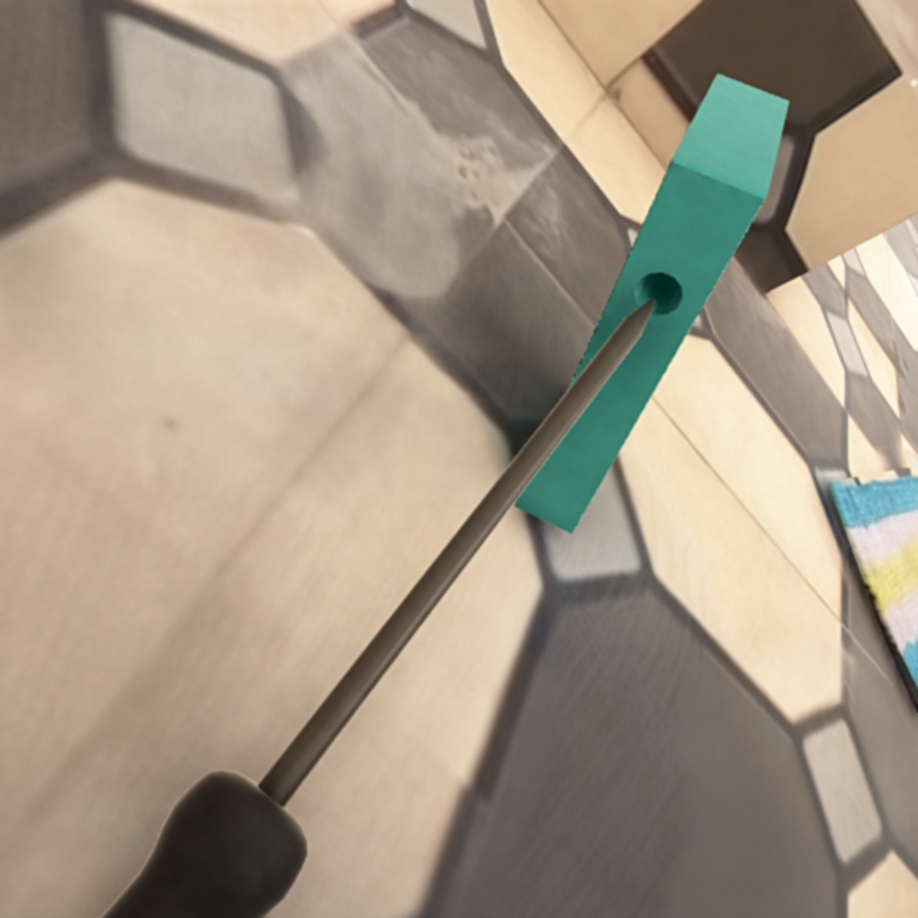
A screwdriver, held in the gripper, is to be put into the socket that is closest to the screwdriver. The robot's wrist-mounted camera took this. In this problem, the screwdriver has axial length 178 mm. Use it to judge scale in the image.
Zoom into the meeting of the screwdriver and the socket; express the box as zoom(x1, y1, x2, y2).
zoom(550, 250, 750, 450)
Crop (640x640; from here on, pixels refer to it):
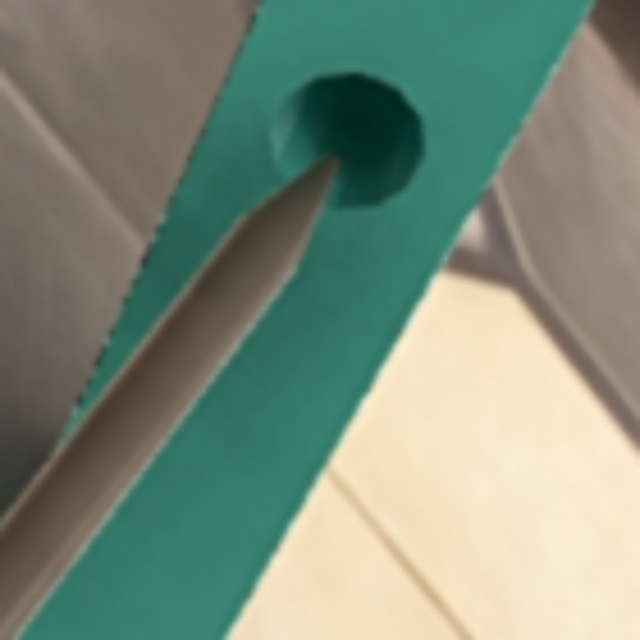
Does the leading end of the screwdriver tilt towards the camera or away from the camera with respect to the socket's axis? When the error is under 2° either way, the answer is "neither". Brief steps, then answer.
Leading end at (331, 161)
30 mm back along its center line: (75, 493)
If it were straight, that would be at (215, 440)
The difference has a component of 118.6 px away from the camera
At about 15.25 px/mm, that's 118.6 / 15.25 = 7.8 mm
Its rear end leans asin(7.8 / 30) = 15° that way, so its leading end points towards the camera
Final answer: Towards
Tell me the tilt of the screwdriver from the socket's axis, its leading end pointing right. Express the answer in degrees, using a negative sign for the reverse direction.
11
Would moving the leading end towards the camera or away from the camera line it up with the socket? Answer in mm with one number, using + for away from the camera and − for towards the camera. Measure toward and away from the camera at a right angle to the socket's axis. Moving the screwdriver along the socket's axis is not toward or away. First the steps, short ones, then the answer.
Leading end at (331, 161), socket at (346, 142)
Gap along the axis ≈ 3.6 mm
Pushed straight in, it lands at (342, 133)
Its miss has a component of 7.1 px towards the camera
Scale that way ≈ 15.11 px/mm
Offset = 7.1 / 15.11 = 0.5 mm
Final answer: 0.5
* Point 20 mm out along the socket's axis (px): (277, 312)
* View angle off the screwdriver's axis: 46°
